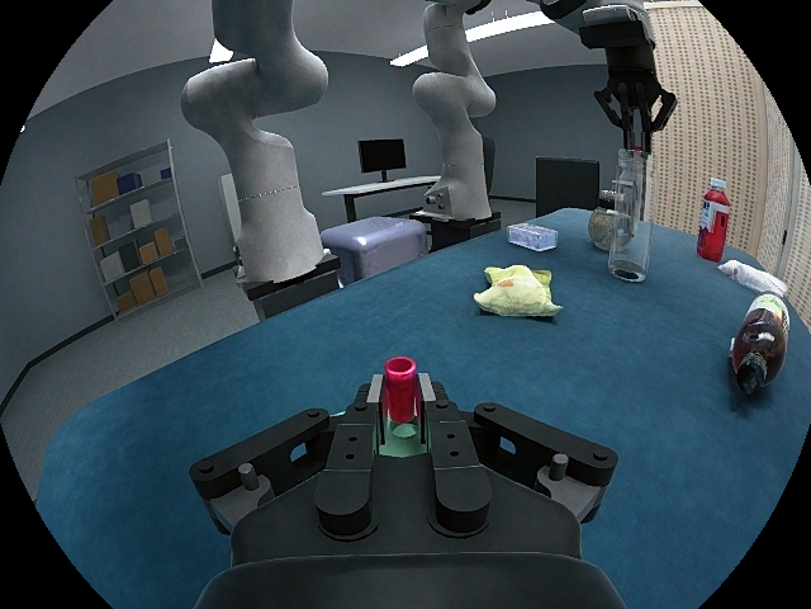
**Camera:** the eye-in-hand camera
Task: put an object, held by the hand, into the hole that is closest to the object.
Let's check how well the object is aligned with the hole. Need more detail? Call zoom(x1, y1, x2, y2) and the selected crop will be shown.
zoom(330, 340, 460, 470)
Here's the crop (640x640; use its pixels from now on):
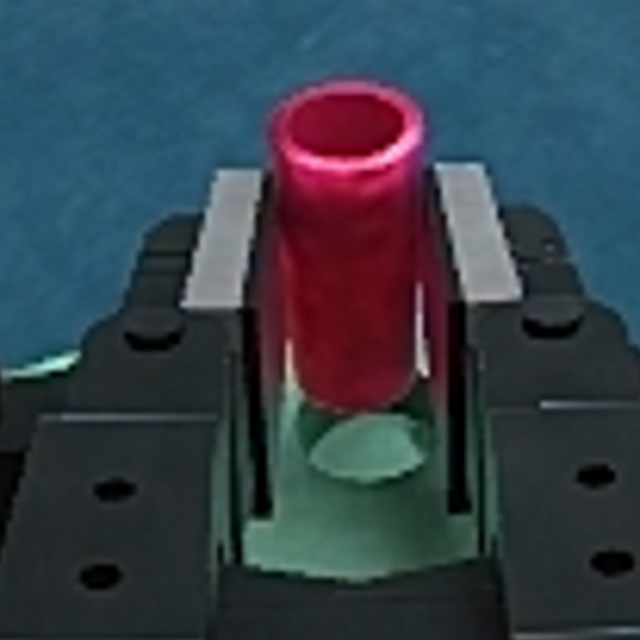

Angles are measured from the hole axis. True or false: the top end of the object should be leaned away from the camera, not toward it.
False

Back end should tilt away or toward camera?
toward

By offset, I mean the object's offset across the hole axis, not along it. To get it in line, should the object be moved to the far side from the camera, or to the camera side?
To the far side from the camera, 4.1 mm.

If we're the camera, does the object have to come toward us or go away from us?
away from us

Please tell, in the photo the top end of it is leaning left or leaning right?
right

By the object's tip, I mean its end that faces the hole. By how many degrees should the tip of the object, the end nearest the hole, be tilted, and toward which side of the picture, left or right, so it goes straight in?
5° to the right
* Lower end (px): (355, 373)
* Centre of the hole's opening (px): (370, 419)
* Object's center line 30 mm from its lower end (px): (347, 168)
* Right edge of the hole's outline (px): (447, 406)
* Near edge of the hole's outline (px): (380, 479)
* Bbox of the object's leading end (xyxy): [292, 331, 417, 417]
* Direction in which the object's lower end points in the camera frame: [0.02, 0.92, 0.38]
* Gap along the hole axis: 13.9 mm
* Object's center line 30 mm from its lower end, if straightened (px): (323, 182)
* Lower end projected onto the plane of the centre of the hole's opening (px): (367, 445)
